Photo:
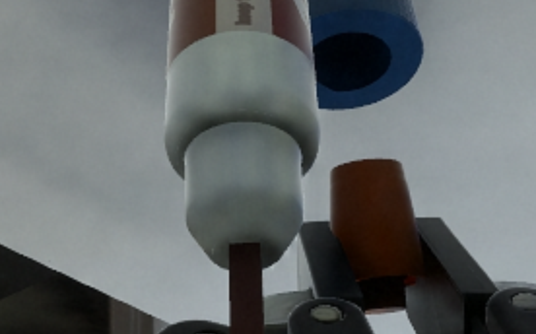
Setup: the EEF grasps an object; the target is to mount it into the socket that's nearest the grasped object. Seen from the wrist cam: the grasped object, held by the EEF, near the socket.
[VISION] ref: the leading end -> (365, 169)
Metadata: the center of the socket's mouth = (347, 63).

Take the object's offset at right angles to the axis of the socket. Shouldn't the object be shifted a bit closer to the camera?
Yes

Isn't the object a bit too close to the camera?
No

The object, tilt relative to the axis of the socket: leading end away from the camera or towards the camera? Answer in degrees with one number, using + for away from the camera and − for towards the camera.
-18

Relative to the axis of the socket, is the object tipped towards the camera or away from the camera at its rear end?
away
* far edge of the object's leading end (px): (368, 178)
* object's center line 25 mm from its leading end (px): (380, 293)
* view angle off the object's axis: 74°
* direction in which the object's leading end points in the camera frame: [-0.07, -0.94, 0.32]

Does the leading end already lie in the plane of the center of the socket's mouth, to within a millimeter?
no
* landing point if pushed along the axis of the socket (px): (350, 77)
